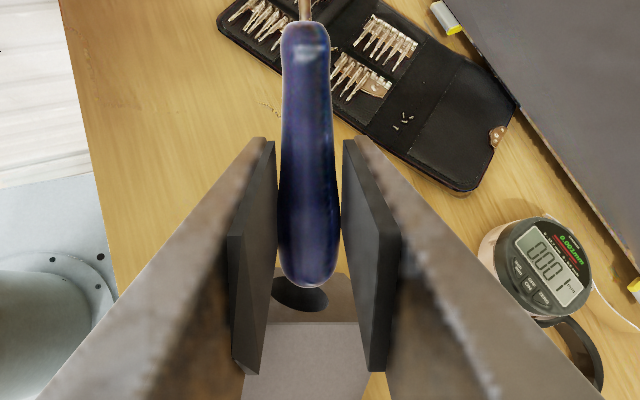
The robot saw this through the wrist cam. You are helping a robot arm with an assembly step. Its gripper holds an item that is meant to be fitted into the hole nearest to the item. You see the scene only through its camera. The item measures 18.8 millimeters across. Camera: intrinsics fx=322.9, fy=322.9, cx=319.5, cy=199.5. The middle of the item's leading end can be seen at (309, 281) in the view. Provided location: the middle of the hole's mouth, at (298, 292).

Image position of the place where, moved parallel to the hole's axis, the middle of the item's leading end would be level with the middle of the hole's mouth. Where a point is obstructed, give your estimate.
(298, 314)
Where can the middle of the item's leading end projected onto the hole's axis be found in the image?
(308, 262)
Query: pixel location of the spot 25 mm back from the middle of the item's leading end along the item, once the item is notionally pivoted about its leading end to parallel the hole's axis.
(334, 205)
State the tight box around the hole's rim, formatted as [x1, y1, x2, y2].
[267, 276, 328, 312]
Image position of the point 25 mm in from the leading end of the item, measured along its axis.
(306, 202)
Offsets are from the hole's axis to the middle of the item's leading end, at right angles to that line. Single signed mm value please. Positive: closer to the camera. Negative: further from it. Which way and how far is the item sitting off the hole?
13.6
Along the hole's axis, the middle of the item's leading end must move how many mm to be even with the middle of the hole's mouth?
12.0 mm
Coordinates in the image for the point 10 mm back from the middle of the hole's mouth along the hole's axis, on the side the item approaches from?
(306, 267)
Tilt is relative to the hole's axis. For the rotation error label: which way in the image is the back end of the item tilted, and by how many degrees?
Left, 18.2°
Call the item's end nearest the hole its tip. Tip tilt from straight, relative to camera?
5.7° away from the camera.
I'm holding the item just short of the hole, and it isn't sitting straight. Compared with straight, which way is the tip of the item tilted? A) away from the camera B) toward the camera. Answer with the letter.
A
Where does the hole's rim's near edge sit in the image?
(292, 308)
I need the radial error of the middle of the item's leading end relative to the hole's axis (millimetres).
13.8
